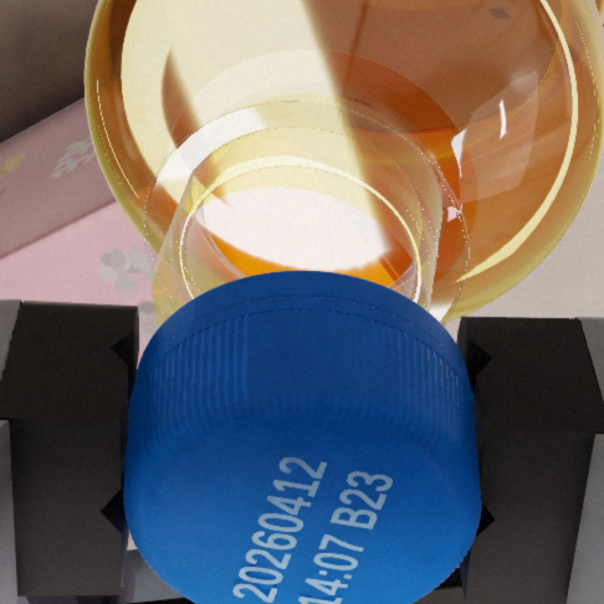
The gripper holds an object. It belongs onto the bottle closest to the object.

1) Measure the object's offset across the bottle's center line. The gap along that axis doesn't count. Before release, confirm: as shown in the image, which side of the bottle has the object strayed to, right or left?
Right
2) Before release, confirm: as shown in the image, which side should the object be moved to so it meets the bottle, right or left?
Left
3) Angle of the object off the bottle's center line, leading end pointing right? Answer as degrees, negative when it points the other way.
-9
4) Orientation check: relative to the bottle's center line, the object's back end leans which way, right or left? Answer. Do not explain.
Right
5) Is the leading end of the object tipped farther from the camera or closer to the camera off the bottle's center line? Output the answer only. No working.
Closer
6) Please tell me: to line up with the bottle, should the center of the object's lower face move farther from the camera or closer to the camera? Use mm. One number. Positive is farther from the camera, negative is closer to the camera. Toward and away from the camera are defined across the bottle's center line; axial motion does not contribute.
+1
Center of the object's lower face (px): x=302, y=391
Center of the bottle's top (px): x=298, y=267
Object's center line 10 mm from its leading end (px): x=302, y=485
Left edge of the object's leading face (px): x=136, y=370
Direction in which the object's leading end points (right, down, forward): [-0.01, -0.56, 0.83]
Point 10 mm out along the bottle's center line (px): x=281, y=333
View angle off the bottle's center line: 37°
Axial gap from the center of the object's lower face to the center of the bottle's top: 18 mm
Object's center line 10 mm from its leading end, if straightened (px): x=283, y=475
